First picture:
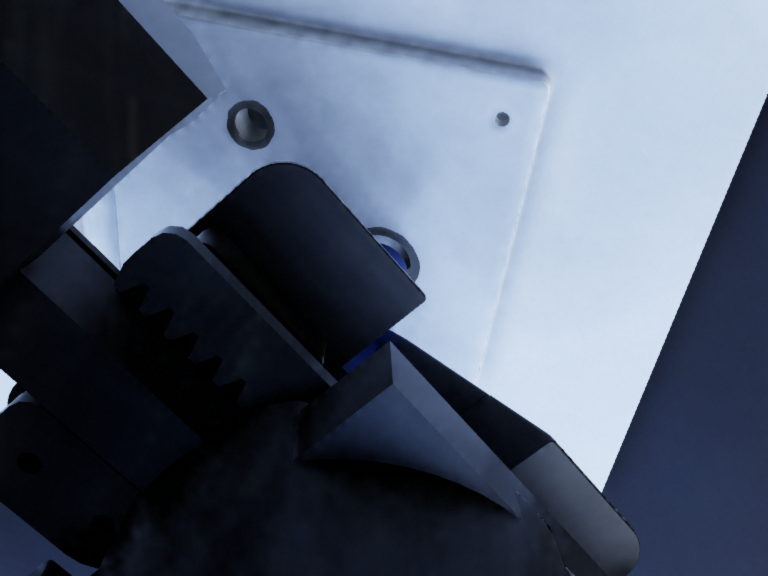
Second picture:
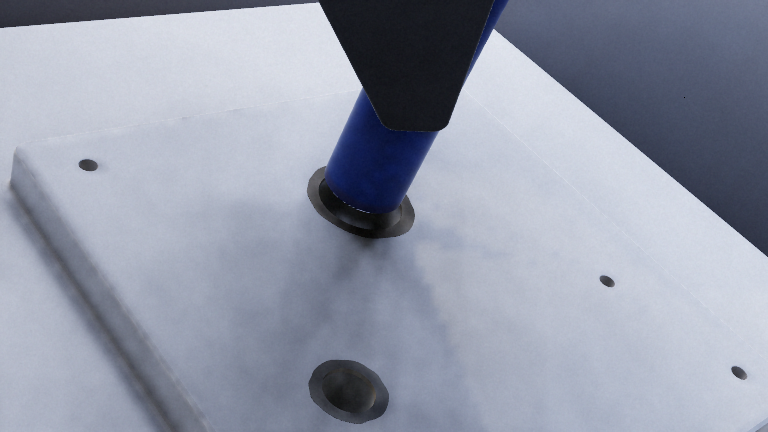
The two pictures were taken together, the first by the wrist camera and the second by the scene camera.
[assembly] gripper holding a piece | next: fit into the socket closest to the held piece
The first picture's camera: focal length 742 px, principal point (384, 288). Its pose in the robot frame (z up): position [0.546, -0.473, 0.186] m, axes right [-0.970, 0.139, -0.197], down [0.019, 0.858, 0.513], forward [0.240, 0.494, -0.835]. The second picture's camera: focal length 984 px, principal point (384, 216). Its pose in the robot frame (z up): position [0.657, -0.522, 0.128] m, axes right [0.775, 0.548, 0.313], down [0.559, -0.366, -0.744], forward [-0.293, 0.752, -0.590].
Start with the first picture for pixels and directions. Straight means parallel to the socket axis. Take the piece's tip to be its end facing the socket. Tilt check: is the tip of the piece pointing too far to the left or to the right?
right
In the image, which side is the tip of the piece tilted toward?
Right
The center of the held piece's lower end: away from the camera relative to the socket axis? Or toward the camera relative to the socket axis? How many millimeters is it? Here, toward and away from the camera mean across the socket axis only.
Toward, 0.5 mm
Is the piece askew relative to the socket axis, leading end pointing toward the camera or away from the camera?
Toward
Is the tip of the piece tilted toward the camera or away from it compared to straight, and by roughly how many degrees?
Toward the camera, 3°
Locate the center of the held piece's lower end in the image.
(378, 268)
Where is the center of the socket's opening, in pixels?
(379, 263)
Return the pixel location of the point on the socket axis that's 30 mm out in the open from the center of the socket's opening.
(353, 324)
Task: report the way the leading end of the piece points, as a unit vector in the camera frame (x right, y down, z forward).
[0.25, -0.53, 0.81]
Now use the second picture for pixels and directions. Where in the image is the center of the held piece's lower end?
(362, 186)
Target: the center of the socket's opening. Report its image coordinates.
(360, 200)
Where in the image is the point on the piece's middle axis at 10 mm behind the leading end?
(382, 147)
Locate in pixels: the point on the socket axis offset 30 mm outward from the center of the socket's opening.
(411, 72)
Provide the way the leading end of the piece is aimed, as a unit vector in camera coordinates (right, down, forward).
[-0.37, 0.72, 0.59]
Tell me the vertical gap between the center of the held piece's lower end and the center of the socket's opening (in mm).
3.2 mm
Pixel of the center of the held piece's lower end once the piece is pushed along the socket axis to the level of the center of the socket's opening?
(357, 199)
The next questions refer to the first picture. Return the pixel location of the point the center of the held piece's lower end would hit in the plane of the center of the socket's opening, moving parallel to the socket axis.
(380, 262)
